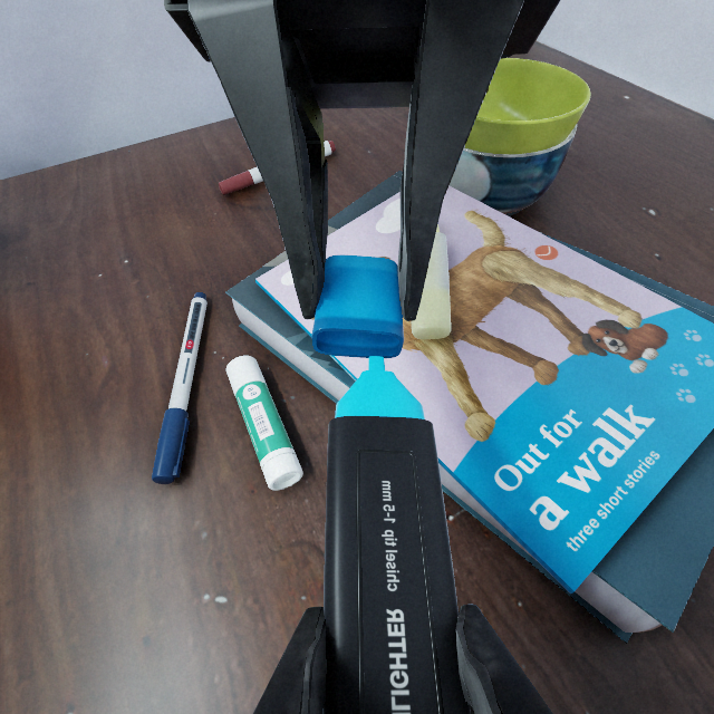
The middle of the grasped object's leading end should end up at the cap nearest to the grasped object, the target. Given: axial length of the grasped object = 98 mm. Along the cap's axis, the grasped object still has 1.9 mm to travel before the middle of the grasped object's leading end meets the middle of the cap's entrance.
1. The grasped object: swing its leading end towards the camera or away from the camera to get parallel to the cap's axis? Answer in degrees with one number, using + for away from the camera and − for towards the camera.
-5.2

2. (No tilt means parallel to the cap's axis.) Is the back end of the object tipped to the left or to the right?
right

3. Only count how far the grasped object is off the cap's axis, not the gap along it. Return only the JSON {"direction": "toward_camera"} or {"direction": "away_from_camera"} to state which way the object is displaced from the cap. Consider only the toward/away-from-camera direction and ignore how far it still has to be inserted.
{"direction": "away_from_camera"}

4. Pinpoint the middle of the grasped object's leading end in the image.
(376, 356)

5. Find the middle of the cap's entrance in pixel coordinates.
(357, 344)

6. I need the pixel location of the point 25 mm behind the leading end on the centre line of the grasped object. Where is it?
(379, 429)

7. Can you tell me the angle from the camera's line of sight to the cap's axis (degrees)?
52.9

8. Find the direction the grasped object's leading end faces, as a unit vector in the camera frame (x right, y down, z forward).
[-0.01, -0.76, 0.65]

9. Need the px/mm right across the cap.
3.4

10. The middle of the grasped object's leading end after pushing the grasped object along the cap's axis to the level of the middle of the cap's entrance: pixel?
(376, 351)

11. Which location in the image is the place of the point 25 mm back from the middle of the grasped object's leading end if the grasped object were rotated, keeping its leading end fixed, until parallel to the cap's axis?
(374, 433)
